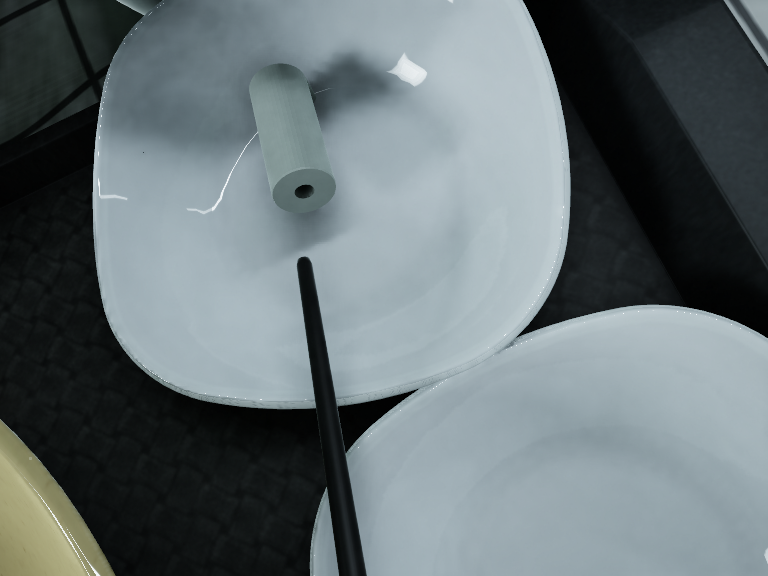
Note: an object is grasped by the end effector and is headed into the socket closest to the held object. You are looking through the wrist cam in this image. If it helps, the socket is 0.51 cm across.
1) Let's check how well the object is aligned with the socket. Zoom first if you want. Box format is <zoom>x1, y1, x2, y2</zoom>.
<zoom>160, 160, 370, 370</zoom>
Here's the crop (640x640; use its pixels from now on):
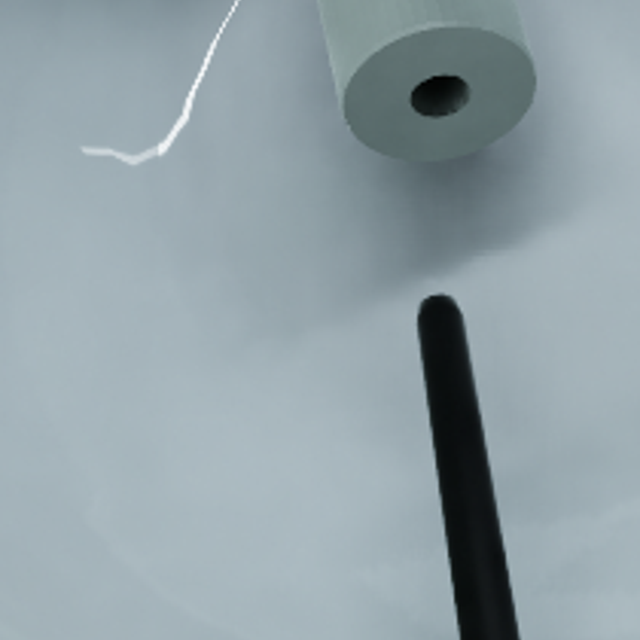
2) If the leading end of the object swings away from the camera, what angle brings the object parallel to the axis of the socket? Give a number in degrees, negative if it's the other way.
3
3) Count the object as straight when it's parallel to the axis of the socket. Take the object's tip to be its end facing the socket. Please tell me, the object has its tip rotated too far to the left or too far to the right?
Too far to the right.
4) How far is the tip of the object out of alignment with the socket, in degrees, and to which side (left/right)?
4 degrees, right
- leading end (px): (437,300)
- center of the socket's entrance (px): (440,96)
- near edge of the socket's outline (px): (435,75)
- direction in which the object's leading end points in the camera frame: [-0.19, -0.85, 0.50]
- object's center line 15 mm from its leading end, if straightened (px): (473,458)
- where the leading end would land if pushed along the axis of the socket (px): (391,105)
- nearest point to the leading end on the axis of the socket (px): (489,290)
